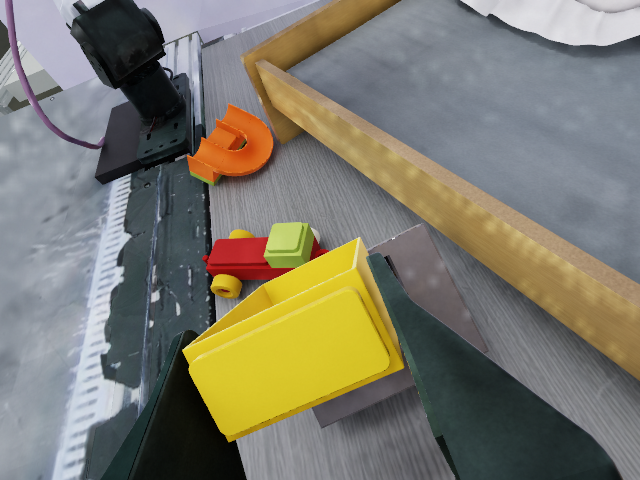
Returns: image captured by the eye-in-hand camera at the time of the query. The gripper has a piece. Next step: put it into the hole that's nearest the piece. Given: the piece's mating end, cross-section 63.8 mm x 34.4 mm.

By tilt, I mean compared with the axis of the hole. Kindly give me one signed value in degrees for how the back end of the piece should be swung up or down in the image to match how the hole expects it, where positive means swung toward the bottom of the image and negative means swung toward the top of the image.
-6°
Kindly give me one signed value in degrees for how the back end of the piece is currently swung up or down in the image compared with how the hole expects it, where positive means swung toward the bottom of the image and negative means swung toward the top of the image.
+6°
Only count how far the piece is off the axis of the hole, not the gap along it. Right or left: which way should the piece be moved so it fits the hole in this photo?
right
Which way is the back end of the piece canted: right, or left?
It's canted left.
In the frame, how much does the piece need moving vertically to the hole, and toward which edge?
13 mm, toward the bottom edge
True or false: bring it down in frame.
True
